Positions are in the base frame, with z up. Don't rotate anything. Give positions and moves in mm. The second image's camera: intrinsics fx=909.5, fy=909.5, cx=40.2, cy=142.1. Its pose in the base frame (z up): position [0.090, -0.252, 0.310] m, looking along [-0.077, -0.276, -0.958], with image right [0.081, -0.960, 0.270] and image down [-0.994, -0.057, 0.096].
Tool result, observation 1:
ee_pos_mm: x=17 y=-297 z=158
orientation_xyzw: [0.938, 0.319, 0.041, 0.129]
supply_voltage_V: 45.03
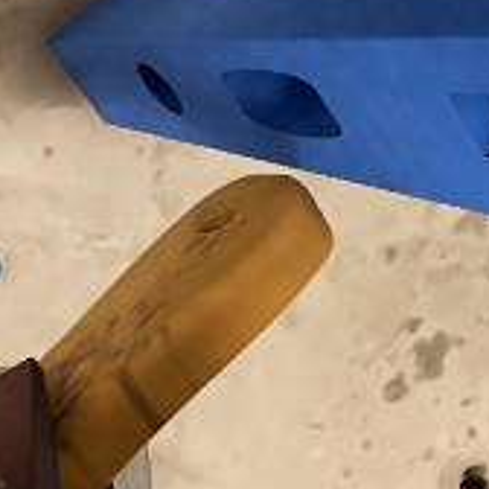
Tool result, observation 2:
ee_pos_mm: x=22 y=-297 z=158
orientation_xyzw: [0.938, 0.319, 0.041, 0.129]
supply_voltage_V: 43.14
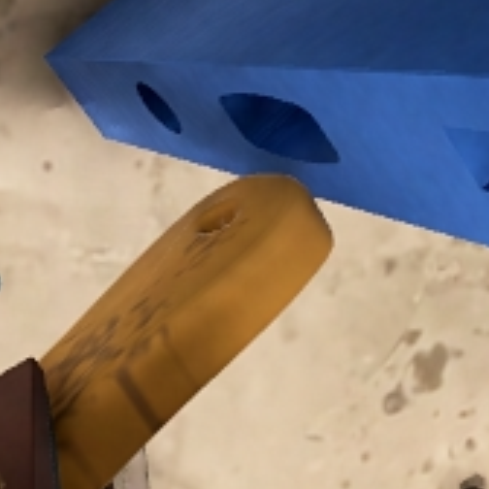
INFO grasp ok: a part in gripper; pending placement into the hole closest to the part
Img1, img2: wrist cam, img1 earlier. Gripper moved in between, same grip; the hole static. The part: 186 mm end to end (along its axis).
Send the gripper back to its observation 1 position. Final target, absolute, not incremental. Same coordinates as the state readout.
x=17 y=-297 z=158
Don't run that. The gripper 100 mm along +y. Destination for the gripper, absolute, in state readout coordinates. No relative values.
x=22 y=-197 z=158
